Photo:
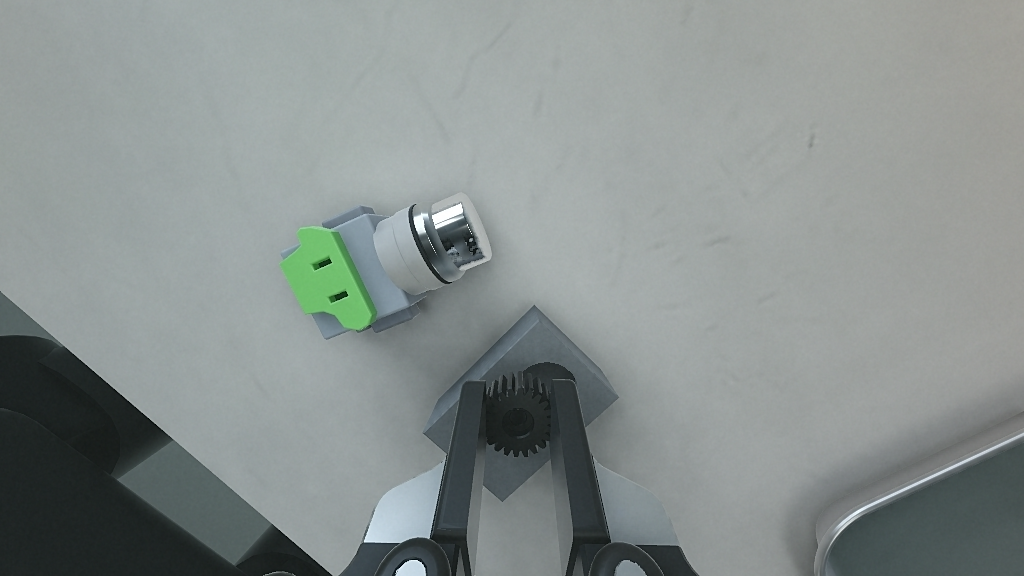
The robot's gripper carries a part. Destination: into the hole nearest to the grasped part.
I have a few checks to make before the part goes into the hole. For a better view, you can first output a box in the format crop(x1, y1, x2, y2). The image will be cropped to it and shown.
crop(410, 270, 610, 470)
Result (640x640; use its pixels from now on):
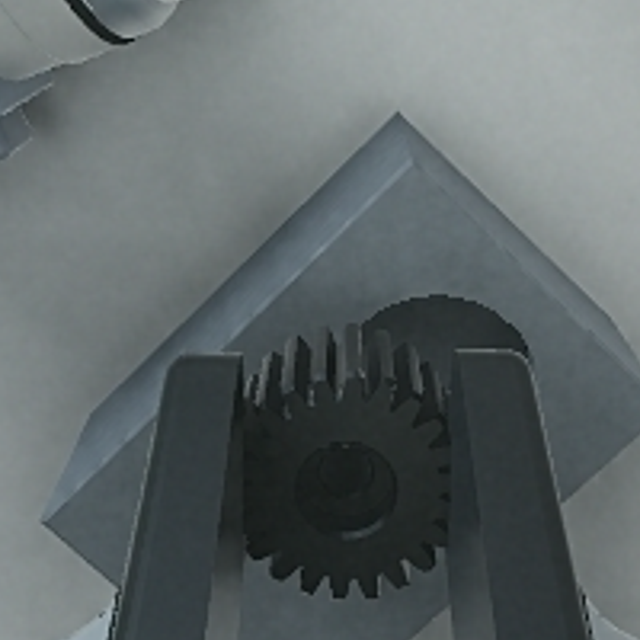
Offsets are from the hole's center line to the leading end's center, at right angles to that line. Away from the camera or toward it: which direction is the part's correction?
Away from the camera.
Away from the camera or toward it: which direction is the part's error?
Toward the camera.
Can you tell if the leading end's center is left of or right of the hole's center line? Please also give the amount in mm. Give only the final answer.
left, 9.8 mm
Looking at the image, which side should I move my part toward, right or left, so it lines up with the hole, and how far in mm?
Right, 9.8 mm
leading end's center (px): (345, 426)
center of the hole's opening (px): (435, 393)
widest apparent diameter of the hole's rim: 208 px
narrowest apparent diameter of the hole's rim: 192 px
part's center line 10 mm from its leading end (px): (346, 479)
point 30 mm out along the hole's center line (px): (471, 572)
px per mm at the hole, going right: 8.9
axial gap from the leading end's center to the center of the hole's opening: 11.9 mm
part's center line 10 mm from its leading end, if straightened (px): (346, 484)
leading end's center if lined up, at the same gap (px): (447, 451)
